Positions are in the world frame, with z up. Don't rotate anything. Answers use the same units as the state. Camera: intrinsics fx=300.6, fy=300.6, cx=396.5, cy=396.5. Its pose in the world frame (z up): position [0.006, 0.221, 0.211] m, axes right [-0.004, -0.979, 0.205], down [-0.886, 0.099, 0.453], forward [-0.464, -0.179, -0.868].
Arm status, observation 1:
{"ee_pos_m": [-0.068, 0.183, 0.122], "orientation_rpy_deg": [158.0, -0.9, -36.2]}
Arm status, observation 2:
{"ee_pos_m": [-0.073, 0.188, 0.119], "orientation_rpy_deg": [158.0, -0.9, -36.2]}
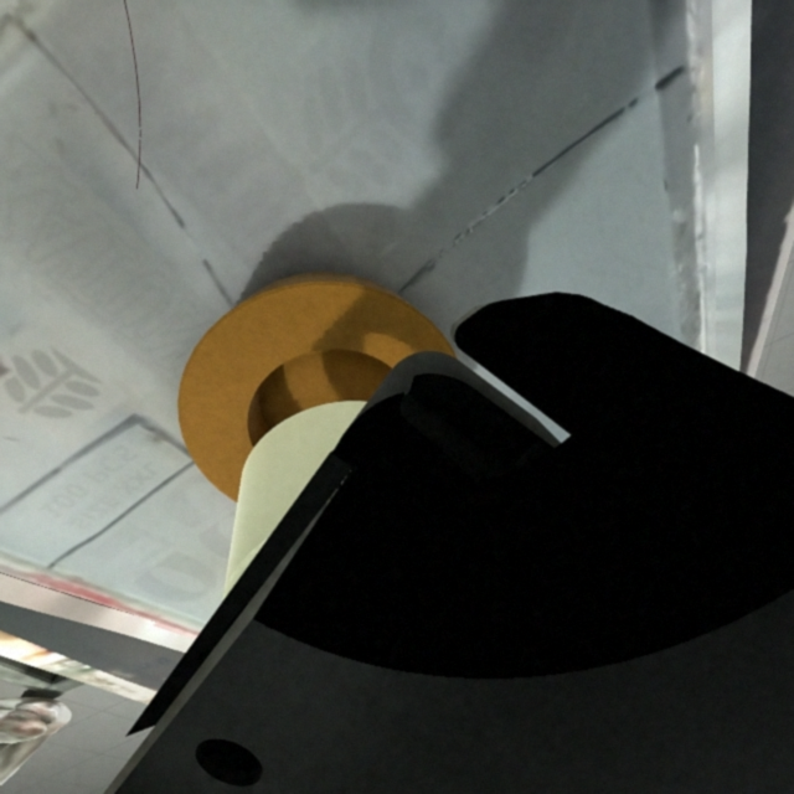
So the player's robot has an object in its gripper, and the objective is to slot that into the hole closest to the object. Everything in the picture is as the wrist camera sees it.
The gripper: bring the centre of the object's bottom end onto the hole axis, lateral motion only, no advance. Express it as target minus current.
[0.011, 0.001, 0.000]
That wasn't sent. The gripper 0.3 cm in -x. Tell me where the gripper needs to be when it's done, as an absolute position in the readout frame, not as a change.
[-0.076, 0.188, 0.119]
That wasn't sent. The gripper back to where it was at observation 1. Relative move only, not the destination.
[0.005, -0.005, 0.003]
